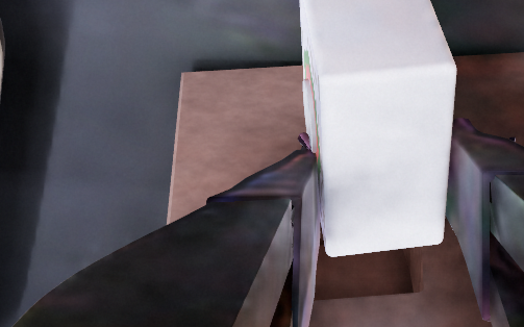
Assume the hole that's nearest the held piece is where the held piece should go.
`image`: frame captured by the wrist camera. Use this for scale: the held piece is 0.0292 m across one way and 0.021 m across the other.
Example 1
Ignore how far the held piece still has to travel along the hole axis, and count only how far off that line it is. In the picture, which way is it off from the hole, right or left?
right
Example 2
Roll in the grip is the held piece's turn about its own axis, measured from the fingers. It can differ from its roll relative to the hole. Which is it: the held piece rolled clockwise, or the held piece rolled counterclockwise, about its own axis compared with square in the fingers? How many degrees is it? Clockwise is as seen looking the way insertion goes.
Counterclockwise, 6°
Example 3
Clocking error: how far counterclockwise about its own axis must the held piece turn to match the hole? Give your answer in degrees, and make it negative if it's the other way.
-4
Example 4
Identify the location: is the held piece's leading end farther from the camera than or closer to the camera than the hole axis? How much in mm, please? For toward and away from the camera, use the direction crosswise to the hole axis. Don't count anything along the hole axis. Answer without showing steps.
Farther, 0.2 mm
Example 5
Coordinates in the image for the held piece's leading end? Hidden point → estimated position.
(371, 190)
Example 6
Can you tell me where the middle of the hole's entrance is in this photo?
(357, 231)
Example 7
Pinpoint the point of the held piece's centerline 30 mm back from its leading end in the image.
(372, 50)
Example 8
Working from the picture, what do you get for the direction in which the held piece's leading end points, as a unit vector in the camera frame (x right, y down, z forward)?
[0.00, 0.77, 0.63]
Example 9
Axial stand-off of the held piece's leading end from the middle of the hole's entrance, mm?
10.0 mm
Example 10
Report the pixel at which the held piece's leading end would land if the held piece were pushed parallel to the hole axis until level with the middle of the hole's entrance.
(371, 230)
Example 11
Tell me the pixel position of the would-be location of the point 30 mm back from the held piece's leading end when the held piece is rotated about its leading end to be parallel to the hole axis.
(371, 50)
